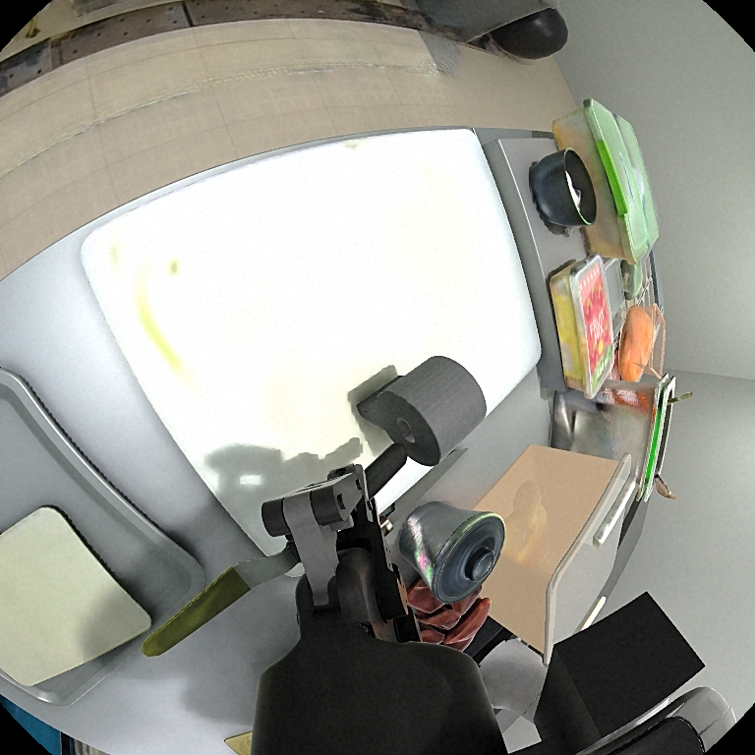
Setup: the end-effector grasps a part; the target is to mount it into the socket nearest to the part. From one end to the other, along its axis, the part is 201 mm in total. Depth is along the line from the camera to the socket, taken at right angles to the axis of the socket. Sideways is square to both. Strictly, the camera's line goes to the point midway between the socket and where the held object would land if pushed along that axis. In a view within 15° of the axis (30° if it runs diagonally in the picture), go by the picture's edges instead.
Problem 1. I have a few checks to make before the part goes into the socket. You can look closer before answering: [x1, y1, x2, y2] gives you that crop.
[350, 390, 450, 490]
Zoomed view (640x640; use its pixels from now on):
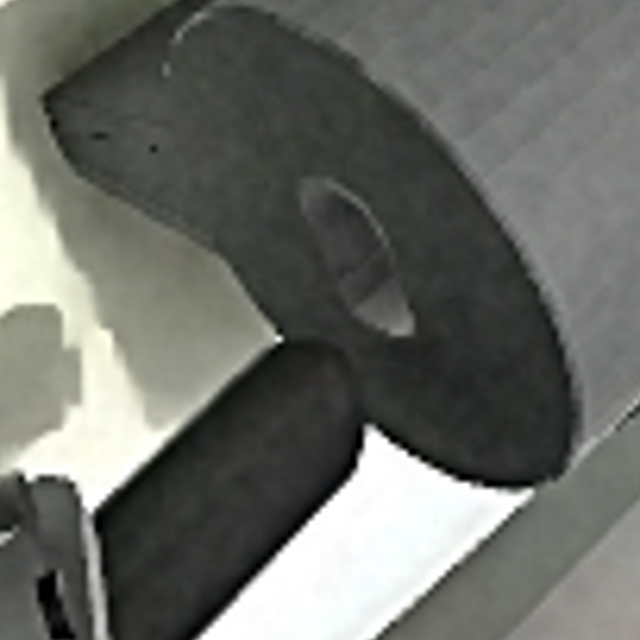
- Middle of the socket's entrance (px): [358, 261]
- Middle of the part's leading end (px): [337, 383]
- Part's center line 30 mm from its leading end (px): [165, 555]
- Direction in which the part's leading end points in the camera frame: [0.60, -0.43, 0.67]
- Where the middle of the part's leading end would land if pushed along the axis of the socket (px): [379, 347]
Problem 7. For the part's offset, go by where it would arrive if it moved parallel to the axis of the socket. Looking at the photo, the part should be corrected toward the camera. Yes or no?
Yes
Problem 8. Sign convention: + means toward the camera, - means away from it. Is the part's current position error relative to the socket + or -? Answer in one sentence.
The error is -.
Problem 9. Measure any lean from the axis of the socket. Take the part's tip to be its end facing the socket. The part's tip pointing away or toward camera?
away
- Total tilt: 16 deg
